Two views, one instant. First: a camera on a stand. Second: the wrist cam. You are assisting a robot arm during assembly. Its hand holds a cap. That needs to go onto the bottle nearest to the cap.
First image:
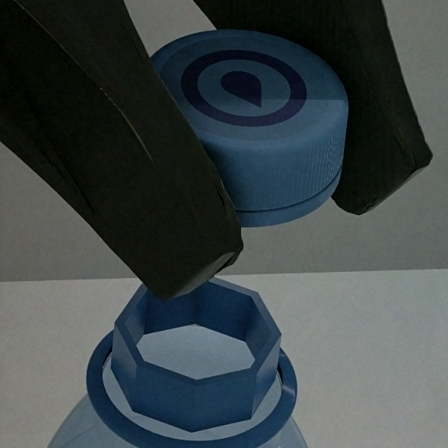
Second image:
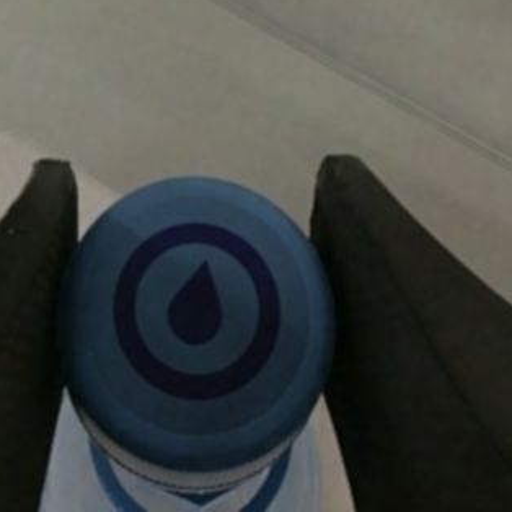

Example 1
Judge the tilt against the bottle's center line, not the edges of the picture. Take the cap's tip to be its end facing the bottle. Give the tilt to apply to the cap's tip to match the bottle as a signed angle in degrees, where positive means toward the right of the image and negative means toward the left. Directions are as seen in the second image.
-2°
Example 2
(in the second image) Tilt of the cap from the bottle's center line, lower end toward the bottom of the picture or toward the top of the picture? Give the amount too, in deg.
Up, 1°
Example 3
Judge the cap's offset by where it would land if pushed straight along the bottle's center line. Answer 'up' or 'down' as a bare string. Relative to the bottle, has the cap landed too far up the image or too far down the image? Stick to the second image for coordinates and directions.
up
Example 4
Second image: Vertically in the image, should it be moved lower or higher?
Lower
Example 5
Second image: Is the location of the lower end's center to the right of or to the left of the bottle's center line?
Left
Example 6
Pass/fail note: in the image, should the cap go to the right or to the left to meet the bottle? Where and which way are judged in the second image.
To the right
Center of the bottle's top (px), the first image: (198, 327)
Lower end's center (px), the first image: (234, 159)
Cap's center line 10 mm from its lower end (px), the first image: (241, 105)
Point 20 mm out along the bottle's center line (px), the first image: (209, 230)
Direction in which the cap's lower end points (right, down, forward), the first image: [-0.16, 0.77, 0.62]
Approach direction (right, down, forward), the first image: [-0.15, 0.75, 0.65]
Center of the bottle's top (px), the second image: (195, 404)
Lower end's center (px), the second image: (192, 337)
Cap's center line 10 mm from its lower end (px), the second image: (195, 314)
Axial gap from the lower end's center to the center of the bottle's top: 33.1 mm
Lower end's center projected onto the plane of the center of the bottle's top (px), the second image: (177, 397)
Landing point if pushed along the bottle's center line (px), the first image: (215, 323)
